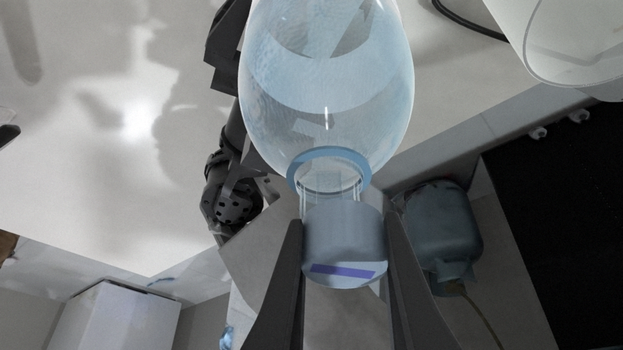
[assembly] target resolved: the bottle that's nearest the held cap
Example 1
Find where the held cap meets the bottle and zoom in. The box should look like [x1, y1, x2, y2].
[280, 170, 420, 310]
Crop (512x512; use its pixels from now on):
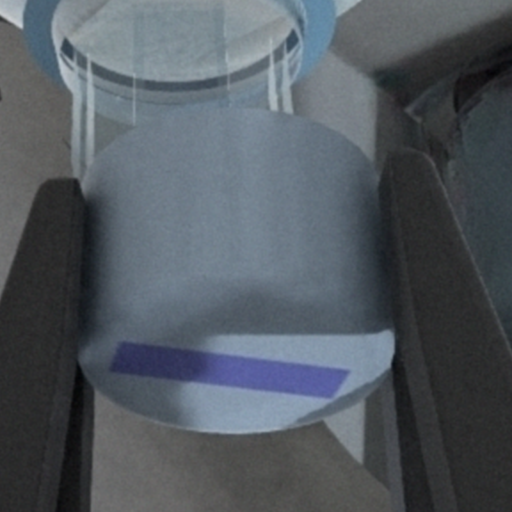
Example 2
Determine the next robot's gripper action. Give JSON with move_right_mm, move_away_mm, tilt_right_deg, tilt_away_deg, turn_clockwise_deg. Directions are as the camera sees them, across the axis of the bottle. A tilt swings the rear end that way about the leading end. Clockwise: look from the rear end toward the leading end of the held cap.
{"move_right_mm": -4.2, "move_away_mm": -0.7, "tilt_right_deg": 1, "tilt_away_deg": 4, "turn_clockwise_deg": 0}
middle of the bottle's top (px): (184, 181)
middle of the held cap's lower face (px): (229, 201)
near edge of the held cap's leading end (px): (226, 107)
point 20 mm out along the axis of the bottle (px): (192, 379)
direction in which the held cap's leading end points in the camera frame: [0.03, -0.73, 0.68]
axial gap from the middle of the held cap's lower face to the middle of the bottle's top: 2.0 mm
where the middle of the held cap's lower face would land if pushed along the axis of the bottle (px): (228, 183)
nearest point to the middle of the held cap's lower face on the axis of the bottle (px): (185, 199)
